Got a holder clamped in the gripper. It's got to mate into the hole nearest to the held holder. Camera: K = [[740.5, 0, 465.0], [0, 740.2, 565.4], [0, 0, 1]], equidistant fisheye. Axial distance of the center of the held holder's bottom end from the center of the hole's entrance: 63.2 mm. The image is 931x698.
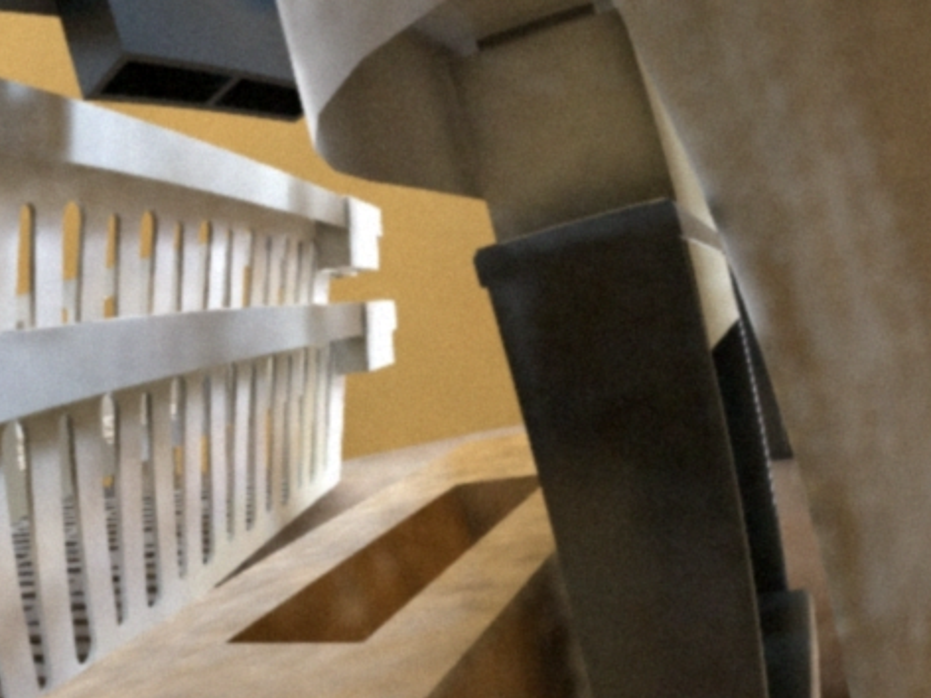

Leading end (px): (222, 91)
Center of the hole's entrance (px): (424, 539)
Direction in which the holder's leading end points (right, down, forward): [0.37, 0.91, 0.18]
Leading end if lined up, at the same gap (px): (303, 42)
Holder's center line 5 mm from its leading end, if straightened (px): (216, 59)
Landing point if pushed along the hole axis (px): (335, 545)

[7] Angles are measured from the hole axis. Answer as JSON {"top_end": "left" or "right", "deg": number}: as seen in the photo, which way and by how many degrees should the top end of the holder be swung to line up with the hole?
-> {"top_end": "right", "deg": 8}

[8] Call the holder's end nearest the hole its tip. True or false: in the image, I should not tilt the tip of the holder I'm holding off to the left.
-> False

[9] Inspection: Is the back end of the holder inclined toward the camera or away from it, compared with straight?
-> The back end is inclined 8° away from the camera.

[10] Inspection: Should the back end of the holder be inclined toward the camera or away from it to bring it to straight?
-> The back end should be inclined 8° toward the camera.

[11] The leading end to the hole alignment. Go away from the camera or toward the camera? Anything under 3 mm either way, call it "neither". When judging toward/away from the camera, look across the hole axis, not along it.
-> Toward

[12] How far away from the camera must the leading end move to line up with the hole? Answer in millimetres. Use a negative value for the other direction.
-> -9.3
